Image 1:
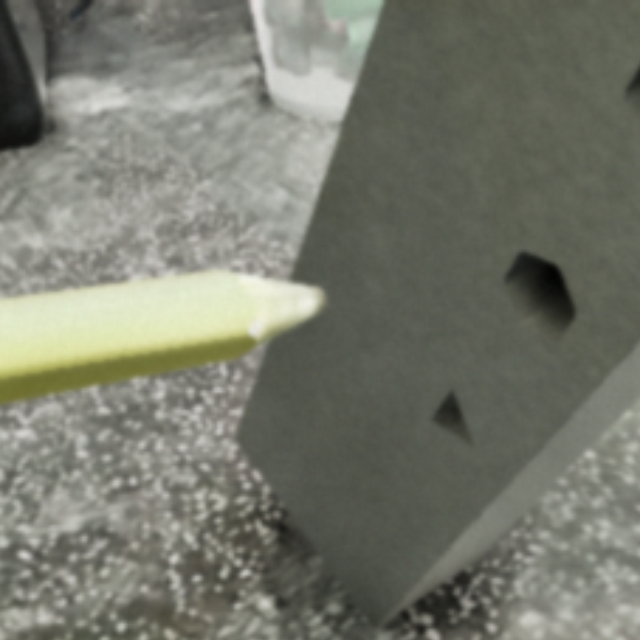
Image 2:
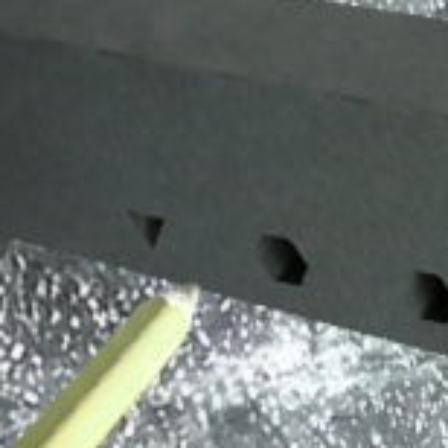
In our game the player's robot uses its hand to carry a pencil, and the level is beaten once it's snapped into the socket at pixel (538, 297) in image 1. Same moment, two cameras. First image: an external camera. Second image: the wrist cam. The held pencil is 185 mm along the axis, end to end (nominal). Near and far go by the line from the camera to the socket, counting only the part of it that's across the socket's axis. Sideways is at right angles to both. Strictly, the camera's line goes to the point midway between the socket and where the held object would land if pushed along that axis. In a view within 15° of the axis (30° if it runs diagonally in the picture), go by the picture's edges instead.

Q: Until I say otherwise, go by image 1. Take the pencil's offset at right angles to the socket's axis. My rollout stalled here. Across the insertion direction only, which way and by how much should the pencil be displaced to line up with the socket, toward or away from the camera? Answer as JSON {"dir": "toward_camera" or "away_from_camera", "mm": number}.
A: {"dir": "toward_camera", "mm": 2.9}
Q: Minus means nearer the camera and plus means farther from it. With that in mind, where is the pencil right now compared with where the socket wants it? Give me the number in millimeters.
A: +2.9 mm
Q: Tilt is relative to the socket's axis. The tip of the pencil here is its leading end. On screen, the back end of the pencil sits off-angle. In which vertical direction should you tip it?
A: Down
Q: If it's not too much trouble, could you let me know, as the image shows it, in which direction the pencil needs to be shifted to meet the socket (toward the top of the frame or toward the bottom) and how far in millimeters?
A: Toward the bottom of the frame, 10.1 mm
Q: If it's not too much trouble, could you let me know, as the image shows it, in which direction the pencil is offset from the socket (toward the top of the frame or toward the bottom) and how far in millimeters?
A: Toward the top of the frame, 10.1 mm
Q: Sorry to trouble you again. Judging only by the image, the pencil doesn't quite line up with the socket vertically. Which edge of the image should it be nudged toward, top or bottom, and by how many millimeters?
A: Bottom, 10.1 mm
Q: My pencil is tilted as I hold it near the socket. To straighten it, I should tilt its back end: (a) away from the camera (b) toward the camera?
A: a
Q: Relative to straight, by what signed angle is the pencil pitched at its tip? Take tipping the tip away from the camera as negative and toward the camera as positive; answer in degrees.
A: -9°
